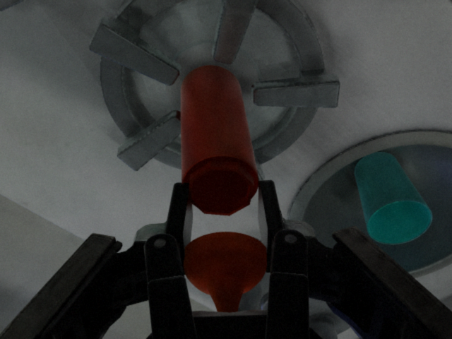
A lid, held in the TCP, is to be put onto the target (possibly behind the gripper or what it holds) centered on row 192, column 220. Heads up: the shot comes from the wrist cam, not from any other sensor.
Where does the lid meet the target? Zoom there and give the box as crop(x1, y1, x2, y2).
crop(140, 129, 350, 339)
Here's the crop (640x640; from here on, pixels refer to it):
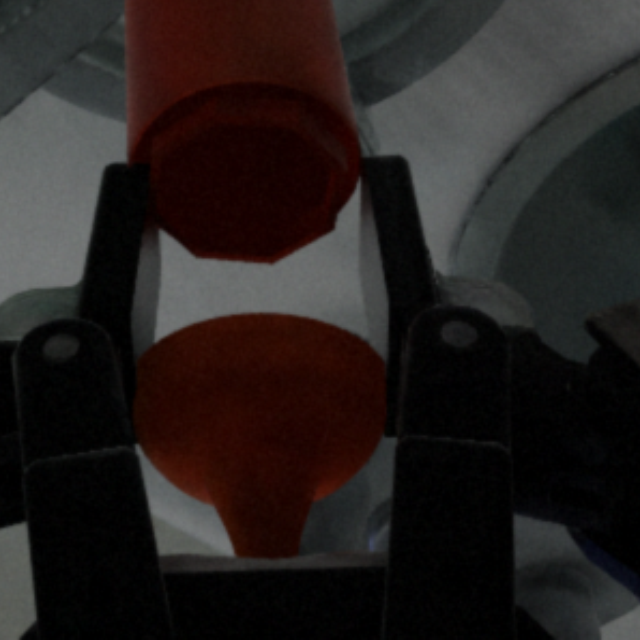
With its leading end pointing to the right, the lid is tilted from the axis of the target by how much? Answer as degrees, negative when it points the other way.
1
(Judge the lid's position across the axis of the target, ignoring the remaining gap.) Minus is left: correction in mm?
-1.7 mm
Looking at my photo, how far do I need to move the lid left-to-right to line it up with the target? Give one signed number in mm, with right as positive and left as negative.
-1.7 mm
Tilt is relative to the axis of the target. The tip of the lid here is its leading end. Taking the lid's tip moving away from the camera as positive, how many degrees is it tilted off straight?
-5°
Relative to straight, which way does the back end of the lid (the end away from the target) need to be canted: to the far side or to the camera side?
Camera side
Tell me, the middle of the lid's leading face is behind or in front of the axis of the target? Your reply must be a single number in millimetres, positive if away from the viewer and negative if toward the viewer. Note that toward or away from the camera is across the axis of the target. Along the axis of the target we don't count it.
11.1
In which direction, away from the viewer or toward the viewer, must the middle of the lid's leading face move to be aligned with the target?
toward
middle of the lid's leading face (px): (259, 392)
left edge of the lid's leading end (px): (125, 391)
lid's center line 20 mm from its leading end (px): (258, 529)
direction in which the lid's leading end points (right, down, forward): [0.00, -0.69, 0.72]
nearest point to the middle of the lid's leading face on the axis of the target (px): (245, 335)
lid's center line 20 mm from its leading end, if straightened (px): (260, 522)
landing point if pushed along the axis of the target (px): (257, 248)
